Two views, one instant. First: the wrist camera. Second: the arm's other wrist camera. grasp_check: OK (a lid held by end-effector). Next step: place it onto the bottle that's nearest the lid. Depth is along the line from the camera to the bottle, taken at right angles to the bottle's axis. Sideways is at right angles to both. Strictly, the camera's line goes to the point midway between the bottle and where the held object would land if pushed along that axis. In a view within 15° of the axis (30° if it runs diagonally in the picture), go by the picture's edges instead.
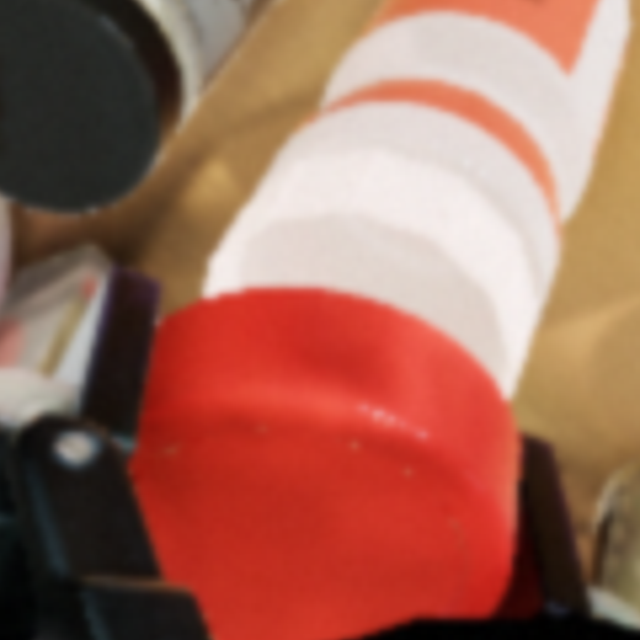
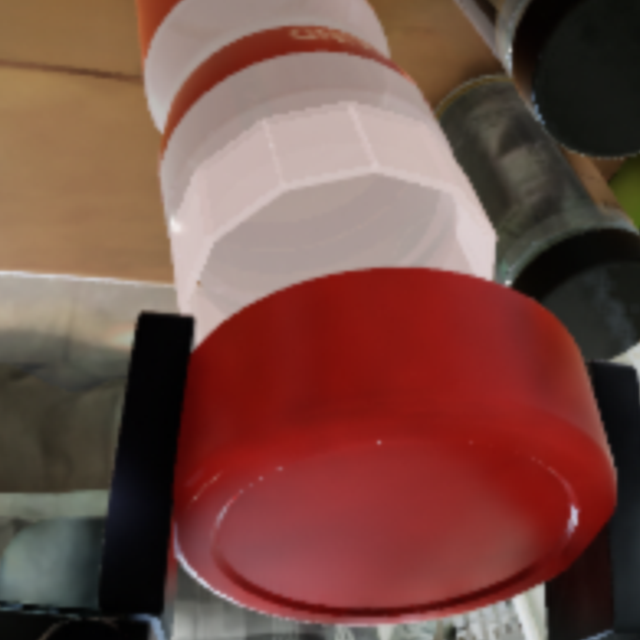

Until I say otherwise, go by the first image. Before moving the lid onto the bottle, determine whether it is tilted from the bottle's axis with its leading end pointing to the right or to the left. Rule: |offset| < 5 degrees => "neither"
Left

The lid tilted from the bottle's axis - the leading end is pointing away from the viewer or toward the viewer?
Toward
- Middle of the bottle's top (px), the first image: (355, 346)
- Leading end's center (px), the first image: (312, 442)
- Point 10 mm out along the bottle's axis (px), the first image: (337, 388)
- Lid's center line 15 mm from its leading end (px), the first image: (295, 529)
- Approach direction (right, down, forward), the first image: [0.22, -0.51, 0.83]
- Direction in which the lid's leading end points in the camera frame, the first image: [0.08, -0.60, 0.80]
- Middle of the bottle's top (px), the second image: (343, 295)
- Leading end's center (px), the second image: (381, 416)
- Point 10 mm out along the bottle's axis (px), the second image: (359, 345)
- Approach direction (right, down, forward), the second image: [-0.24, -0.82, 0.52]
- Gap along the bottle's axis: 22.3 mm
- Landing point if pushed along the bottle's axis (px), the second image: (343, 296)
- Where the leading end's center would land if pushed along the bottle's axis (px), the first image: (355, 344)

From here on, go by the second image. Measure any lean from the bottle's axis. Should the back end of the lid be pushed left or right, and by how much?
Right, 9°

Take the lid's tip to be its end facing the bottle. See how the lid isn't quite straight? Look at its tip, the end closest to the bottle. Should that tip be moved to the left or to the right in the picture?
Left
